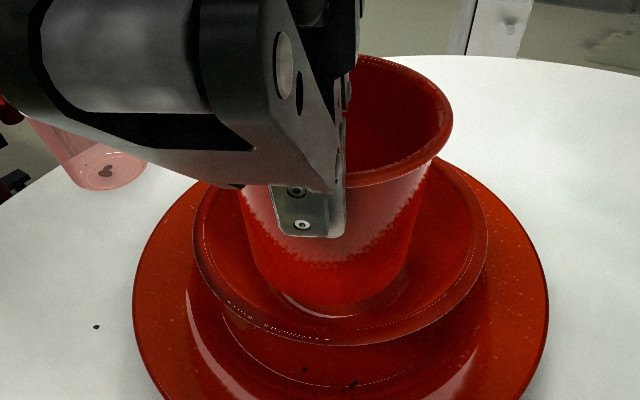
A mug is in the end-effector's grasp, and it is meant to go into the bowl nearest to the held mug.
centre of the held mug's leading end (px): (328, 241)
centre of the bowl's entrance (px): (336, 207)
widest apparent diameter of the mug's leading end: 151 px
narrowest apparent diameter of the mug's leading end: 116 px
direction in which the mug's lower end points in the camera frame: [0.01, 0.72, 0.69]
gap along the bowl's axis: 4.1 mm
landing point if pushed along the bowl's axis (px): (328, 246)
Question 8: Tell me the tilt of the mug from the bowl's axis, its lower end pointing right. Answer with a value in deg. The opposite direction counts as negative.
-1.0
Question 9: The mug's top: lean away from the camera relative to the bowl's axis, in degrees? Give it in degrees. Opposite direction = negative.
-0.2
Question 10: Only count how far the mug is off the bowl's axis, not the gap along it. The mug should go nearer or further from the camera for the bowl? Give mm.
Further, 28.7 mm.
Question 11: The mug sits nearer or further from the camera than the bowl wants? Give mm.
Nearer, 28.7 mm.
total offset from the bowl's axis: 29.0 mm
